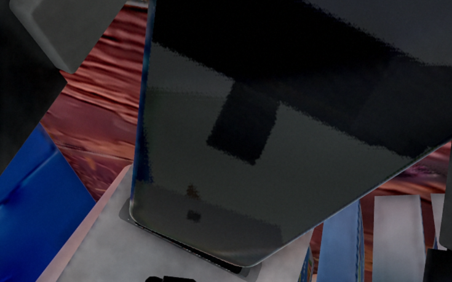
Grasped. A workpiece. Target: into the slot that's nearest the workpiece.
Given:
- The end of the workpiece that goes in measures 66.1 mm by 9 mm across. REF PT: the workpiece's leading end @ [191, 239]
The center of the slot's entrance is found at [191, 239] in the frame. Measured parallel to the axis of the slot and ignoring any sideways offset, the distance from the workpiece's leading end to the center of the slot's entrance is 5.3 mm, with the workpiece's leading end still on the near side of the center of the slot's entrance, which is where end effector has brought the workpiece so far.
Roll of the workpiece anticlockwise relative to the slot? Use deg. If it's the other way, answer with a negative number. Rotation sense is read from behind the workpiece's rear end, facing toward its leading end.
+4.0
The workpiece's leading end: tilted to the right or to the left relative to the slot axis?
Left
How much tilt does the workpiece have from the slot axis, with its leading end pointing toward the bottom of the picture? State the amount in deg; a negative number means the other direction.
+20.2
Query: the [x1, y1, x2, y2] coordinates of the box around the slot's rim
[125, 200, 254, 279]
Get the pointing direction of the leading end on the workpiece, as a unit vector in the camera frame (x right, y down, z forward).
[-0.36, 0.64, 0.68]
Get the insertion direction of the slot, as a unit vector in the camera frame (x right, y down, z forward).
[-0.17, 0.37, 0.92]
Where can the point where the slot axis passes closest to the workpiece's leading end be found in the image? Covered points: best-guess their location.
[191, 238]
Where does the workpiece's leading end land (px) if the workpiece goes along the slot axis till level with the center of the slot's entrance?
[191, 239]
